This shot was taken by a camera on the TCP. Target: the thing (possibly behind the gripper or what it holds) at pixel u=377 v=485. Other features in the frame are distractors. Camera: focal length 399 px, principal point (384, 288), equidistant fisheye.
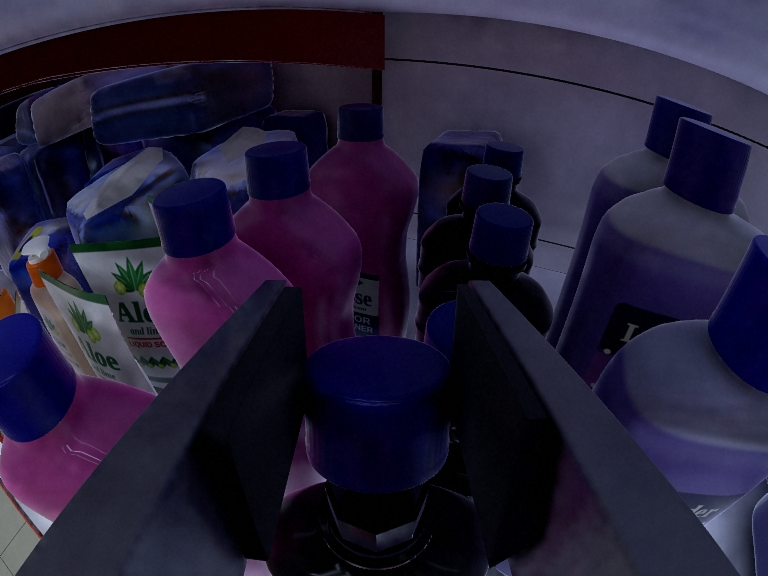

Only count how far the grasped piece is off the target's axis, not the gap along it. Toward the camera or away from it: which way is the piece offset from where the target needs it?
Away
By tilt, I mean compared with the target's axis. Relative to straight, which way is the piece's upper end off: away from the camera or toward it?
Its upper end is off away from the camera.
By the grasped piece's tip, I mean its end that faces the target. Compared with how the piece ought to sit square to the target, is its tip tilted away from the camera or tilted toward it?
Toward it
